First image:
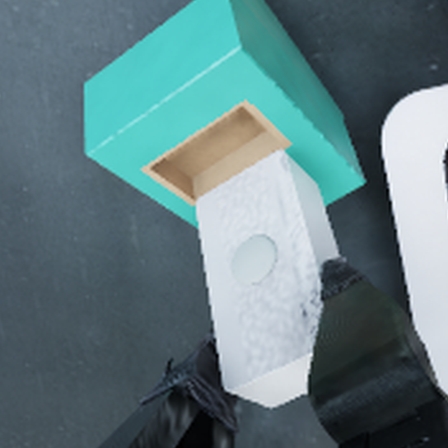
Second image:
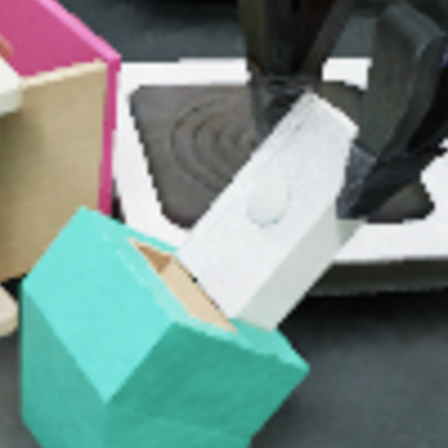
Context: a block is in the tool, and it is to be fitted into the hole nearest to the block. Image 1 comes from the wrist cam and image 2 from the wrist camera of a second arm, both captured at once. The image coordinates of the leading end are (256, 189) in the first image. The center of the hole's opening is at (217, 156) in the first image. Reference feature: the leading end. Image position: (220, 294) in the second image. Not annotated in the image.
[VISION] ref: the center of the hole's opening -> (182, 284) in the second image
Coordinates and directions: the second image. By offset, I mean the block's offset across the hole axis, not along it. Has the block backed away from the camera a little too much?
Yes
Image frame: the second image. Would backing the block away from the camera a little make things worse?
Yes
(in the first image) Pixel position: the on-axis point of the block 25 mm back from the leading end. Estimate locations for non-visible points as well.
(269, 248)
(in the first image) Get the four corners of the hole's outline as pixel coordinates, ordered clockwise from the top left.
(148, 168), (242, 105), (284, 145), (195, 201)
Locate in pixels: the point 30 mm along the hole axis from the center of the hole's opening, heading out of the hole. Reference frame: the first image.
(231, 230)
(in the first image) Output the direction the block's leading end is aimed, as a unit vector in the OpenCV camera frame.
[-0.22, -0.81, 0.55]
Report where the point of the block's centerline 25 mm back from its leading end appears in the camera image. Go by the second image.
(268, 237)
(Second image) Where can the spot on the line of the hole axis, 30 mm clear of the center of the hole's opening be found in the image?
(240, 213)
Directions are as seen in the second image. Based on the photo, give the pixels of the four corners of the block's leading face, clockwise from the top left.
(174, 253), (212, 269), (267, 335), (229, 320)
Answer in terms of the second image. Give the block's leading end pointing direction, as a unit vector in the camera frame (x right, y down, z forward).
[-0.62, 0.75, 0.25]
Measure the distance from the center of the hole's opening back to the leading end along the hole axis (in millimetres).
1.5 mm
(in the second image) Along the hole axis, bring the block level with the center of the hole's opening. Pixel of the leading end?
(217, 297)
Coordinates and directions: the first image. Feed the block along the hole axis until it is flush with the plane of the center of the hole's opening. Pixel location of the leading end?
(255, 186)
